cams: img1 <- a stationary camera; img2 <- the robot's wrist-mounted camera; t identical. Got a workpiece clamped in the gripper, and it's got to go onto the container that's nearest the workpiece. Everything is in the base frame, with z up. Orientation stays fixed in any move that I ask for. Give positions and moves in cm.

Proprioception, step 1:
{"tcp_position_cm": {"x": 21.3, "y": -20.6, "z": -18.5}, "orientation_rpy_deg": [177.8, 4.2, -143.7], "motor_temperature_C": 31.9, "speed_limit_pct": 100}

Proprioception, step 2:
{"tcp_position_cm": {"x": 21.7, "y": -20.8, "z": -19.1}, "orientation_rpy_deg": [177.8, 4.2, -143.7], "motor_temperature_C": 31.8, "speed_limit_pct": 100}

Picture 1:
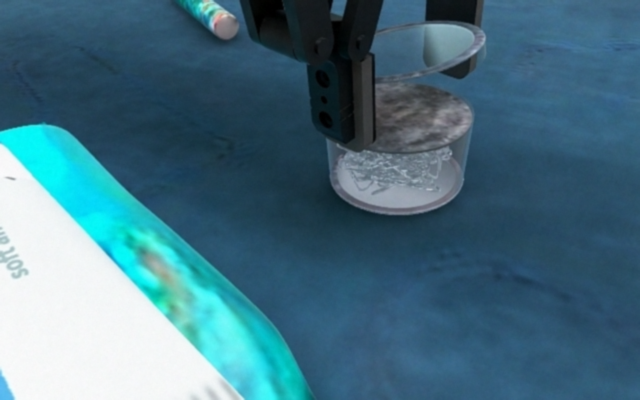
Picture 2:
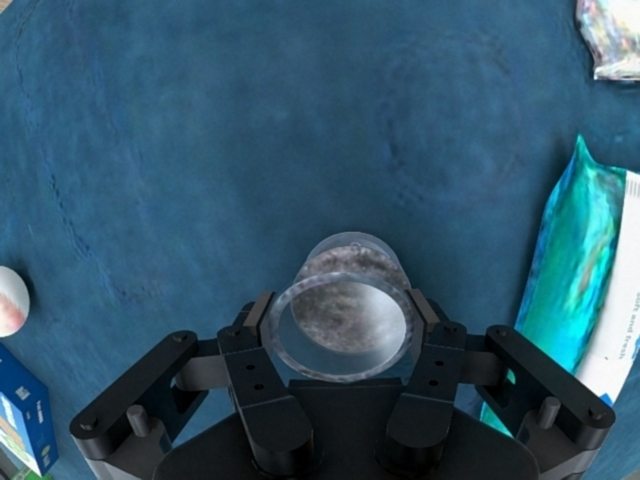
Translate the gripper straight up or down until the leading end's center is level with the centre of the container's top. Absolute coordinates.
{"x": 21.7, "y": -20.8, "z": -21.0}
